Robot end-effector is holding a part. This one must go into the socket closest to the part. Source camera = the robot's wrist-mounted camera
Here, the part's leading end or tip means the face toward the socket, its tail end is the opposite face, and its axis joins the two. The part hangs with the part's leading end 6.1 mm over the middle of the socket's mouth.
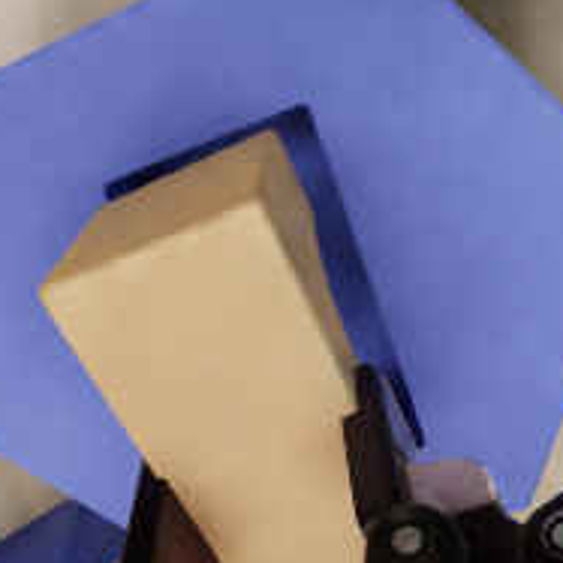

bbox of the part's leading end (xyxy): [96, 122, 419, 495]
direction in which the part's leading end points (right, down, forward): [0.09, -0.54, 0.84]
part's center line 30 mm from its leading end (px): (256, 413)
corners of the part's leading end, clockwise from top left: (96, 207), (274, 122), (419, 445), (265, 495)
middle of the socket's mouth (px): (278, 326)
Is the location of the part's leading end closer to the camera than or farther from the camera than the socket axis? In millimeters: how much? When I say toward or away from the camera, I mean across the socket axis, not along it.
closer, 0.8 mm
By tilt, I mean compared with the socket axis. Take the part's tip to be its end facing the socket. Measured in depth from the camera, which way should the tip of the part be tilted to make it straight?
Away from the camera
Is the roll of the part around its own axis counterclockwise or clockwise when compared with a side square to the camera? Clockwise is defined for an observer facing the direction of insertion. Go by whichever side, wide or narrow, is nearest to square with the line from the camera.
counterclockwise
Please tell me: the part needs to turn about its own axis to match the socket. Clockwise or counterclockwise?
clockwise
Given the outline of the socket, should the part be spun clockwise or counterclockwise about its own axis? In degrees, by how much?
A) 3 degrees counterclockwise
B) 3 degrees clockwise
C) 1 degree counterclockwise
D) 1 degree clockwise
B
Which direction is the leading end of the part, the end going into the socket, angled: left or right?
right
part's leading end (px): (268, 334)
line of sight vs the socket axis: 24 degrees
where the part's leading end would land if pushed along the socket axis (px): (269, 322)
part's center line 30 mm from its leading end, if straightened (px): (267, 405)
